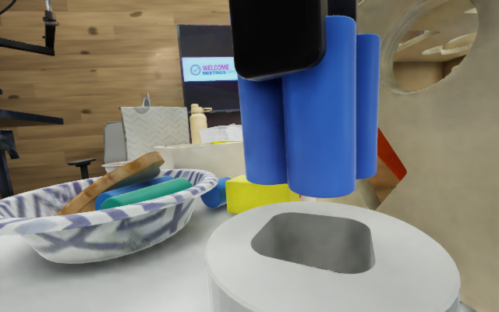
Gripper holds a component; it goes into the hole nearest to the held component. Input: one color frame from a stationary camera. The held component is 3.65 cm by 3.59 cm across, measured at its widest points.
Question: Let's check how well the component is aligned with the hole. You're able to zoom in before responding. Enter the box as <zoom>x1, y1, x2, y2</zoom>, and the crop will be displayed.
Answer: <zoom>189, 2, 499, 312</zoom>
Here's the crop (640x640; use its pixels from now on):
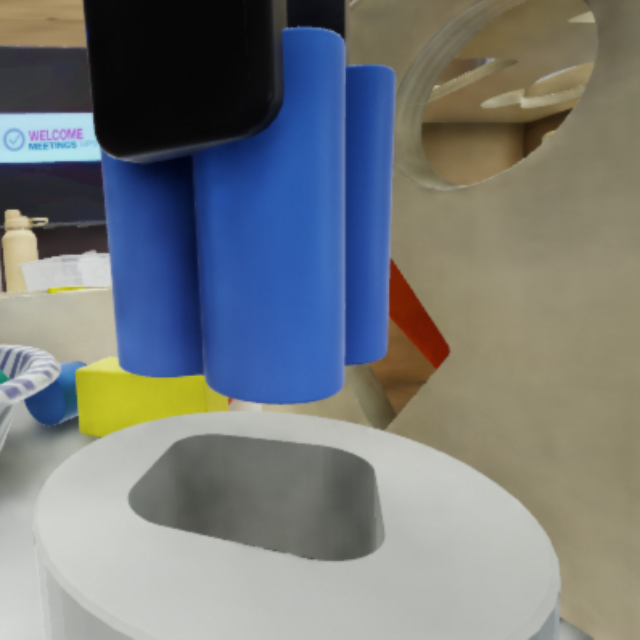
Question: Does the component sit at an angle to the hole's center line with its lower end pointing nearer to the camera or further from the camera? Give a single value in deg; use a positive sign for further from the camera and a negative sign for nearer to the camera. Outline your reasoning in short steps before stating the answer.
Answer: If it were straight, the component would be seen about 79° from end-on
It's seen about 74° from end-on
Its tail end leans 79 - 74 = 5° nearer to the camera, so its lower end points further from the camera
Final answer: +5
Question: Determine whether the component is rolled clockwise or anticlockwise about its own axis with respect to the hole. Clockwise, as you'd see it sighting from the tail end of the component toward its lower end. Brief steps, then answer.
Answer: Across its lower end, its midline runs from (166, 343) to (366, 374)
Matched to the hole, that would run from (147, 351) to (373, 362)
So it's rolled about 20° clockwise
Final answer: clockwise
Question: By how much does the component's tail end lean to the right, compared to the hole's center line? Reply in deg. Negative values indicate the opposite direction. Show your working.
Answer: Lower end at (247, 356)
30 mm back along its center line: (241, 168)
If it were straight, that would be at (239, 171)
The difference has a component of 1.5 px to the right
At about 6.62 px/mm, that's 1.5 / 6.62 = 0.2 mm
Its tail end leans asin(0.2 / 30) = 0° that way
Final answer: 0
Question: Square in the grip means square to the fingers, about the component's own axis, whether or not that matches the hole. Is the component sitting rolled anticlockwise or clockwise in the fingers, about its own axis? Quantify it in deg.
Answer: clockwise, 11°
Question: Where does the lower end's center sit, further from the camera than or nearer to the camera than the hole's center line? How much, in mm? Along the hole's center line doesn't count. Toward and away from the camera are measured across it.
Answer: further, 0.5 mm
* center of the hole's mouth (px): (253, 479)
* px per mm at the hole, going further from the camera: 2.8
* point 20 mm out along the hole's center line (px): (248, 363)
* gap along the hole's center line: 21.1 mm
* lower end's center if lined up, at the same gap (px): (248, 356)
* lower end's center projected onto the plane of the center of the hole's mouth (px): (252, 477)
